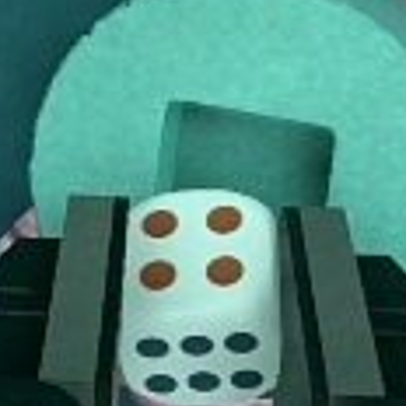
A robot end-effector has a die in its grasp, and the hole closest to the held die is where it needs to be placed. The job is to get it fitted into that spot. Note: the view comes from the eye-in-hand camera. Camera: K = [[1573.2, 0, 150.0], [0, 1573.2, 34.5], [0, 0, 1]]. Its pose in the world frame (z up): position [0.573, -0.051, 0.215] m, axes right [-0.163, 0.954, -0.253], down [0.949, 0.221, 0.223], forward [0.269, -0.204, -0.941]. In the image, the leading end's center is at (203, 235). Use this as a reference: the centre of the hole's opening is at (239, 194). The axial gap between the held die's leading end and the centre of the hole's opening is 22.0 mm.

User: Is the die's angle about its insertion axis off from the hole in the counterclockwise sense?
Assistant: Yes.
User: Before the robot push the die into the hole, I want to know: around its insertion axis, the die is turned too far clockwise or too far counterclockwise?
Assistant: Too far counterclockwise
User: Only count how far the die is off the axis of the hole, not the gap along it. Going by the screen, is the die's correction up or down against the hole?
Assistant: The correction is down on the screen.
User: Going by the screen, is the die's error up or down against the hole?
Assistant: The error is up on the screen.
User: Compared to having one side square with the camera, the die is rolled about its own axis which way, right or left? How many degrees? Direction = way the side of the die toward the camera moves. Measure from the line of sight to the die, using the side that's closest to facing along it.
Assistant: Left, 8°
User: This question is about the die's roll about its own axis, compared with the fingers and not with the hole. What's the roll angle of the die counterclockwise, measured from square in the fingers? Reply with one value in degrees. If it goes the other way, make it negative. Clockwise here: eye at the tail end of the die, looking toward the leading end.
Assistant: 10
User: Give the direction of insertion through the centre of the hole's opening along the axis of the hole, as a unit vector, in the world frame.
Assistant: [0.00, 0.00, -1.00]
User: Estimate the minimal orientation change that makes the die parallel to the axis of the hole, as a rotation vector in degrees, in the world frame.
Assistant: [15, -27, 0]
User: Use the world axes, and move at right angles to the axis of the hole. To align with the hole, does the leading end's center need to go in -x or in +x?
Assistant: +x
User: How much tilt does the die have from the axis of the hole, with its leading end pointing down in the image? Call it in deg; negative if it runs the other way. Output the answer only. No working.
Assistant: -29
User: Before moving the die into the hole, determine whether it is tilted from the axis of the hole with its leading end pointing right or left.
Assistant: Left
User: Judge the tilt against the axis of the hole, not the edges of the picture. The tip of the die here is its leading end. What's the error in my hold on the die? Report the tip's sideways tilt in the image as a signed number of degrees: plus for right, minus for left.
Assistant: -10°
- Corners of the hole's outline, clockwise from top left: (165, 96), (337, 127), (314, 291), (146, 257)
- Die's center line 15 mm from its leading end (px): (199, 342)
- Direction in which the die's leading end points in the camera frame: [0.06, -0.68, 0.73]
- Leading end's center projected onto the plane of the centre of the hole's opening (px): (241, 176)
